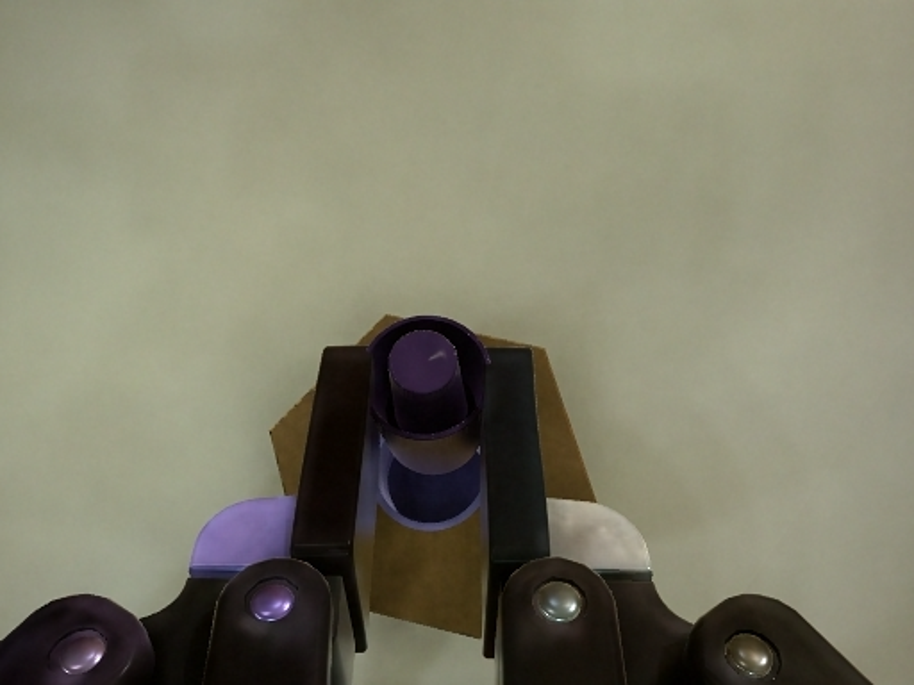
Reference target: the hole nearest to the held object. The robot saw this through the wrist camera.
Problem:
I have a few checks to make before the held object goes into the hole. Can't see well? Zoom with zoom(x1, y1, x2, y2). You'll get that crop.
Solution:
zoom(340, 340, 590, 590)
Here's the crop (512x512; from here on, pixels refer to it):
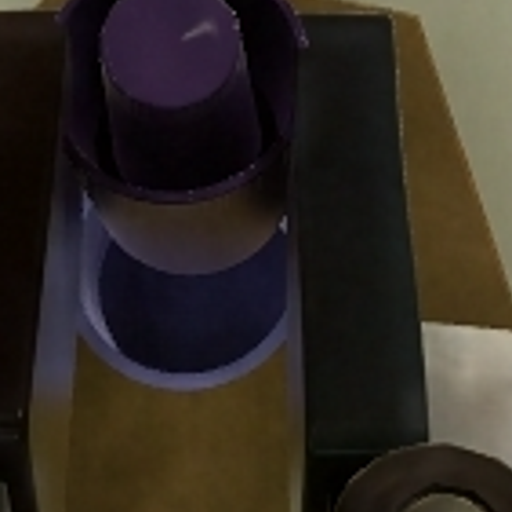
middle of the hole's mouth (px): (185, 260)
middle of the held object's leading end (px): (193, 179)
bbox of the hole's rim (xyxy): [75, 150, 296, 374]
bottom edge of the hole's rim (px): (184, 374)
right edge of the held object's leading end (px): (293, 178)
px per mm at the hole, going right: 11.6
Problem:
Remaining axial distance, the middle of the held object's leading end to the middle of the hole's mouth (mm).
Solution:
Can't tell exactly when looking along the axis: probably 5 to 22 mm. A look from the side would settle it.
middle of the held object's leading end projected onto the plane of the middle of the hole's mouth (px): (205, 210)
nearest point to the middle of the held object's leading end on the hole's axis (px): (171, 233)
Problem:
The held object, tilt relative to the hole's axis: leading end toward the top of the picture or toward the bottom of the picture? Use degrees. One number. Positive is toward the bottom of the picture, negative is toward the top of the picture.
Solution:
8
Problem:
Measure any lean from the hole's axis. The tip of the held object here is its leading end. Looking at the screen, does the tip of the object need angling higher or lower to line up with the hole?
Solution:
Higher
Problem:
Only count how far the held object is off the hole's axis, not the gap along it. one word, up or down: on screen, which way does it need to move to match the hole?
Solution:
down
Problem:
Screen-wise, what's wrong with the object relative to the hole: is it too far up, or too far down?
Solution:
It's too far up on the screen.
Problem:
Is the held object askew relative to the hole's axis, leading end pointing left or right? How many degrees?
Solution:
left, 1°
